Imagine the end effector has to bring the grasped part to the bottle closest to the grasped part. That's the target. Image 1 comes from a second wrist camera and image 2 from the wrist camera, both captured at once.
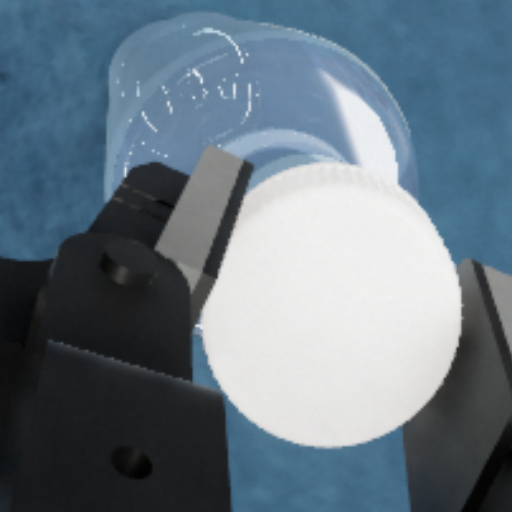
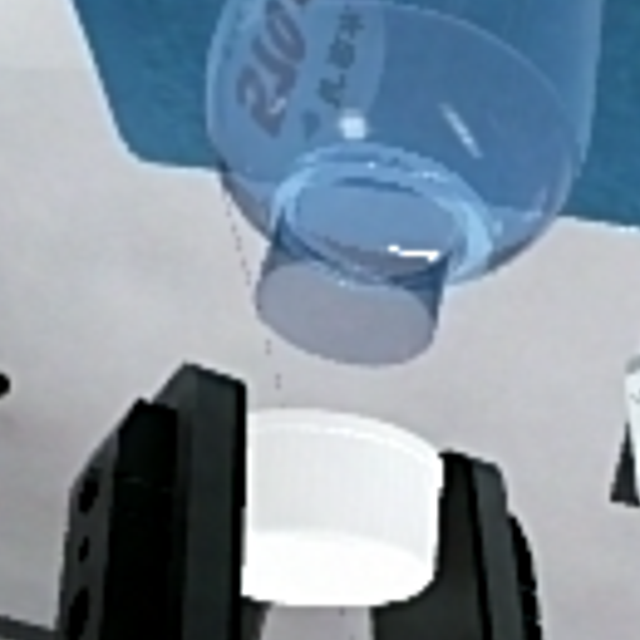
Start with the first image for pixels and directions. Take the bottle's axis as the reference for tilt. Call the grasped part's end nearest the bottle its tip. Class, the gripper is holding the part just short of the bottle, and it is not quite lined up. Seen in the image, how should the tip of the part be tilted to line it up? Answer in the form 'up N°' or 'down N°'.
up 3°

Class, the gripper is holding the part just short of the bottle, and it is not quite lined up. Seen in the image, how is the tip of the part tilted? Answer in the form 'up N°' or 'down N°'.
down 3°

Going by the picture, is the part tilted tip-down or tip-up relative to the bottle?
tip-down

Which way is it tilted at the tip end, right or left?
right
